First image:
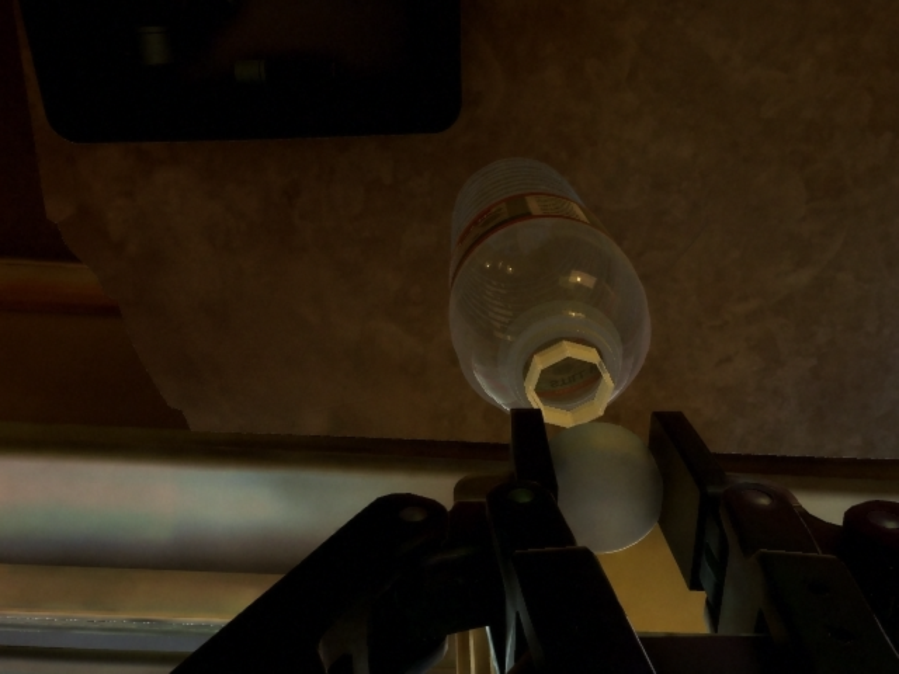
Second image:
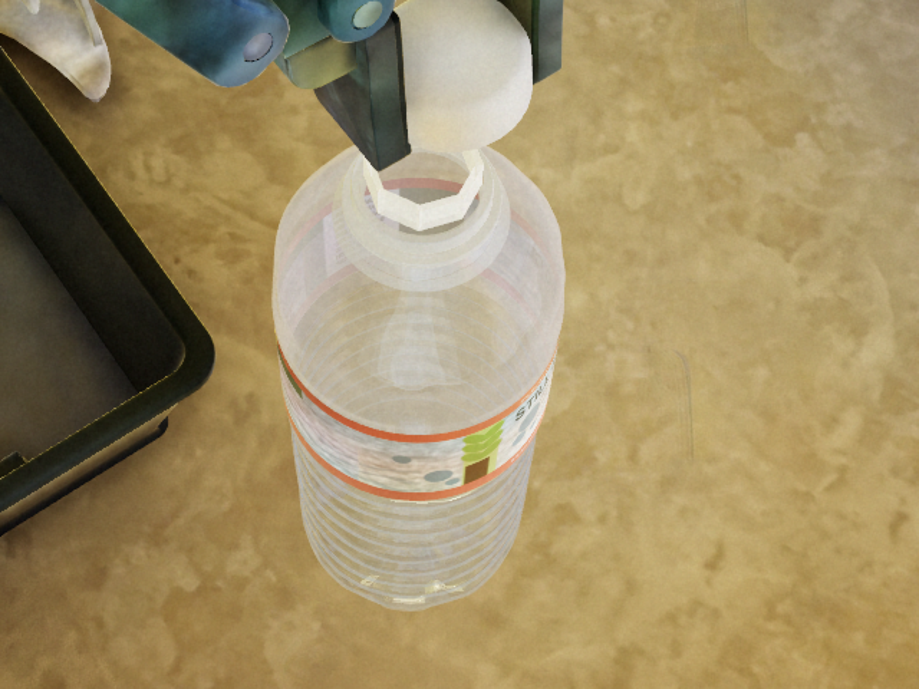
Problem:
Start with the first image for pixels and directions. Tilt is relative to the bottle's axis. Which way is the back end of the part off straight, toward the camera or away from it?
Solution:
Toward the camera, by 4°.
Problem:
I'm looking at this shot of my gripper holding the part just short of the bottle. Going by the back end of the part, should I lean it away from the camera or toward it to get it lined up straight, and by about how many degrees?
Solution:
Away from the camera, 4°
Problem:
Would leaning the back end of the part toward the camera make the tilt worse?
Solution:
Yes
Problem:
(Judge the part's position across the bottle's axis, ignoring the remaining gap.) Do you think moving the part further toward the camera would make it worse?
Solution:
No
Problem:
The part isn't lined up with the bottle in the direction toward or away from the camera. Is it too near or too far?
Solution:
Too far
